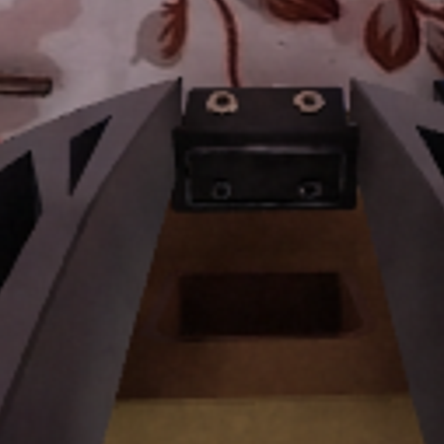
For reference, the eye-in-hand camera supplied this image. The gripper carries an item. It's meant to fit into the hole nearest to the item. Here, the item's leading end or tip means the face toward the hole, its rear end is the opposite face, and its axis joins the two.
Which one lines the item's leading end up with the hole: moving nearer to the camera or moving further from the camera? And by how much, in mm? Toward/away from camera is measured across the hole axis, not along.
nearer, 11.3 mm
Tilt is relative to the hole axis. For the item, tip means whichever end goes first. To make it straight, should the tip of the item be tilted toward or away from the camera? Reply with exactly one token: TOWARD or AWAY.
TOWARD
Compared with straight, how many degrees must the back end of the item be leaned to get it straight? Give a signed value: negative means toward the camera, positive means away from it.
+16°
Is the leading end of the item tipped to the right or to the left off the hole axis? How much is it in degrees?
0 deg
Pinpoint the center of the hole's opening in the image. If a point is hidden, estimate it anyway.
[260, 303]
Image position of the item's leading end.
[265, 185]
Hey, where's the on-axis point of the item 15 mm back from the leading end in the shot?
[265, 107]
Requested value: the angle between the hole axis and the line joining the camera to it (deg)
51 deg
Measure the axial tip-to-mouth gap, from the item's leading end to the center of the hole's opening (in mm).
10.1 mm
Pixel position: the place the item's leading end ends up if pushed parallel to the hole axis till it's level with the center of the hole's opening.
[264, 247]
